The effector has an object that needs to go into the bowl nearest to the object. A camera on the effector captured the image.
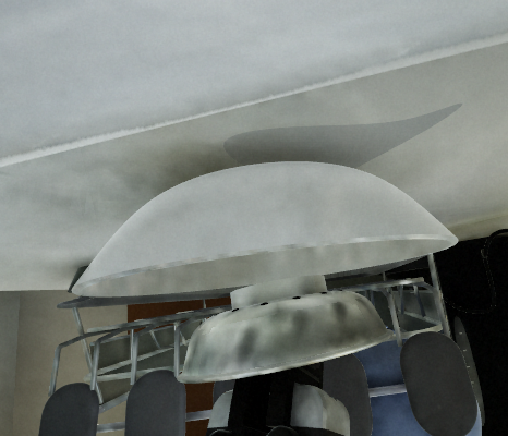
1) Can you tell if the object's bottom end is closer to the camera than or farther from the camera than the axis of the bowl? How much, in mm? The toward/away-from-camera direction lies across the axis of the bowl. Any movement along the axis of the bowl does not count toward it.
Hard to tell from this view: somewhere between 21 mm closer and 3 mm farther. I'd look again from closer, or from another side.
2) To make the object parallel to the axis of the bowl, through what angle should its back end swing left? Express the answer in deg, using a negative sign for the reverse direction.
+2
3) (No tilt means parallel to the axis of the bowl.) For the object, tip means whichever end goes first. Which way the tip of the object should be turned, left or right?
It should be turned to the right.
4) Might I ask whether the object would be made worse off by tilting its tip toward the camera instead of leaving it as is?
No
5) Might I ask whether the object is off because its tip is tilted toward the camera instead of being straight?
No
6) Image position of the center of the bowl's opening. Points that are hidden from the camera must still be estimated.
(276, 272)
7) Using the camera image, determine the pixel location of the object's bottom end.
(278, 285)
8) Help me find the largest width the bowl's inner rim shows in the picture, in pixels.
365 px
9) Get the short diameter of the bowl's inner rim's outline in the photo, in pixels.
32 px
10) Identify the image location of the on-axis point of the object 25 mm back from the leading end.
(288, 350)
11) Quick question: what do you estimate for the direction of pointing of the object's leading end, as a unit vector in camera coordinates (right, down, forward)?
[-0.19, -0.94, 0.28]
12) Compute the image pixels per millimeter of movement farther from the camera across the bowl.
0.2
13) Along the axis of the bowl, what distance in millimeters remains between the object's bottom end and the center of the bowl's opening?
5 mm
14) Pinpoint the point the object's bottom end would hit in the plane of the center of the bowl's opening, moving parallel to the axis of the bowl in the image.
(276, 272)
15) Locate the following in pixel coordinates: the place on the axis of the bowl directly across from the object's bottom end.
(278, 285)
